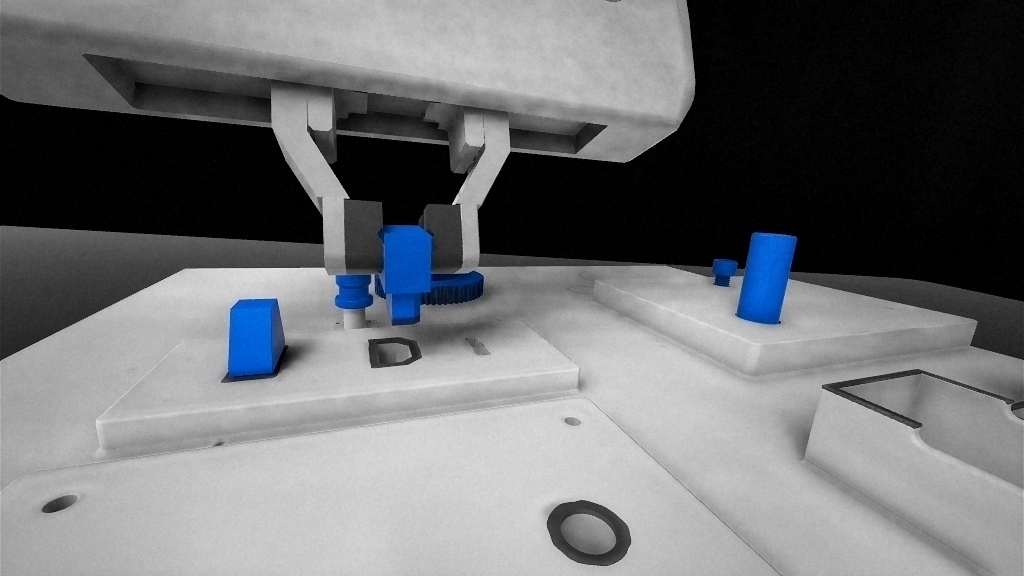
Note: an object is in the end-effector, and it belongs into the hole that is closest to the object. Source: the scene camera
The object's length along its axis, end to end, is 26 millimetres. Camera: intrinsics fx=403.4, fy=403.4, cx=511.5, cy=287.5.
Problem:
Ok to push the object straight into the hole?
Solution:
No. Tilt the object's upper end 2° away from the camera, pivoting on its leading end. Move the object 2.6 mm left and 3.7 mm away from the camera. Then push it straight in.
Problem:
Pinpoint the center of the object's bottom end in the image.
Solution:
(403, 315)
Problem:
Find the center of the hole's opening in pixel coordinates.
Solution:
(394, 350)
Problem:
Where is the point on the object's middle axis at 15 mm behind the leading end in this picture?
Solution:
(403, 267)
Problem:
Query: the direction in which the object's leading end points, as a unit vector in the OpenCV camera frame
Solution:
[-0.07, 0.96, 0.27]
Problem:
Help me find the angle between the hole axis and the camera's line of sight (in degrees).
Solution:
68
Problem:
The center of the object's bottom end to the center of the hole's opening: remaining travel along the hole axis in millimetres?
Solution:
12.9 mm
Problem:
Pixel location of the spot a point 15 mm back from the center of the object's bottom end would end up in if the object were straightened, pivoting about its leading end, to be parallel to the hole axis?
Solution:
(403, 266)
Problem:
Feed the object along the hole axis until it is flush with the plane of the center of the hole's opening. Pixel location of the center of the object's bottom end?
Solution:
(403, 355)
